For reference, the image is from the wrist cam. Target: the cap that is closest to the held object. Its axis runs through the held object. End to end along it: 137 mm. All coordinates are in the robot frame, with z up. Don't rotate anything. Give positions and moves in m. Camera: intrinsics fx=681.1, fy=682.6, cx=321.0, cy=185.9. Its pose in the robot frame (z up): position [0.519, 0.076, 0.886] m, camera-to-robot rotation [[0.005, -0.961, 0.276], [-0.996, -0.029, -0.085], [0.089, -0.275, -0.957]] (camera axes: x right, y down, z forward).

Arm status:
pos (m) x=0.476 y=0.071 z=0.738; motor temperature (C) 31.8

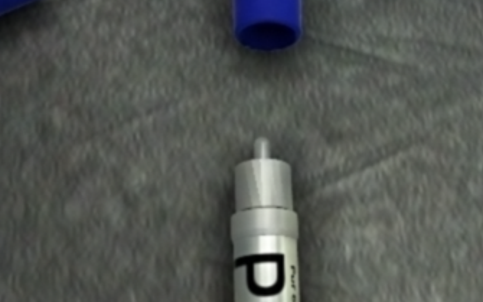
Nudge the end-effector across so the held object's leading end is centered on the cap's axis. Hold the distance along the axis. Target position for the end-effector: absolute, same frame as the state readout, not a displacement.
x=0.476 y=0.069 z=0.738

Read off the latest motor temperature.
31.8 C
